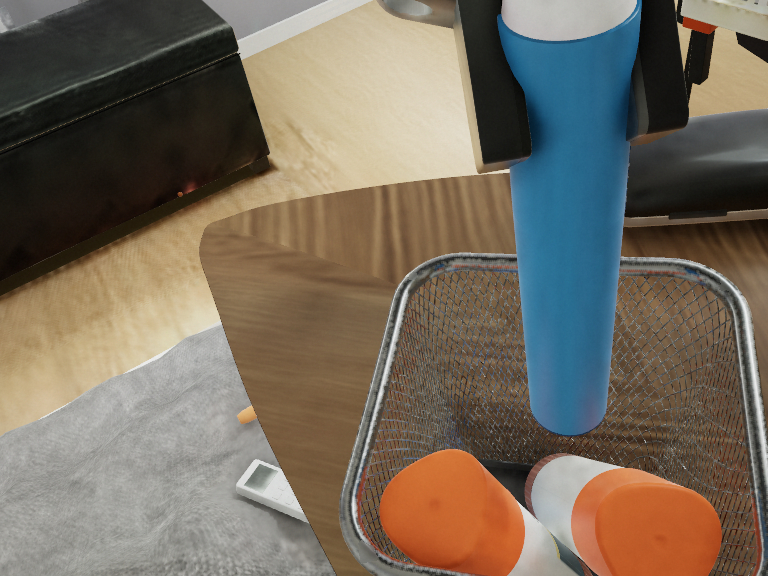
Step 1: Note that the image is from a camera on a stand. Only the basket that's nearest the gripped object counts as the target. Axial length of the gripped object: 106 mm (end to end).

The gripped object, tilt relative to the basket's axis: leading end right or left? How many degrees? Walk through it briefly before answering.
Leading end at [567, 403]
50 mm back along its center line: [567, 255]
If it were straight, that would be at [573, 259]
The difference has a component of 5.9 px left
At about 5.78 px/mm, that's 5.9 / 5.78 = 1.0 mm
Its upper end leans asin(1.0 / 50) = 1° that way, so its leading end points right
=> 1° right

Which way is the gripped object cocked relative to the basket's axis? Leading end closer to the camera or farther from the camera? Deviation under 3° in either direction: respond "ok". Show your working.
Leading end at [567, 403]
50 mm back along its center line: [567, 255]
If it were straight, that would be at [573, 259]
The difference has a component of 4.3 px farther from the camera
At about 4.17 px/mm, that's 4.3 / 4.17 = 1.0 mm
Its upper end leans asin(1.0 / 50) = 1° that way, so its leading end points closer to the camera
=> ok

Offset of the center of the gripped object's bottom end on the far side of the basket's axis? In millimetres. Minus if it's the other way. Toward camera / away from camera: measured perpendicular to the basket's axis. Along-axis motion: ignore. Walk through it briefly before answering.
Leading end at [567, 403], basket at [552, 399]
Gap along the axis ≈ 12.1 mm
Pushed straight in, it lands at [566, 429]
Its miss has a component of 28.4 px closer to the camera
Scale that way ≈ 3.55 px/mm
Offset = 28.4 / 3.55 = 8.0 mm
=> -8.0

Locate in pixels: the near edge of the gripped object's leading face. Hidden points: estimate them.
[567, 436]

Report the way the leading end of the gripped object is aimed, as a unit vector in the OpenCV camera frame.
[0.19, 0.65, 0.73]

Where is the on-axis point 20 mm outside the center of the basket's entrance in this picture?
[552, 354]
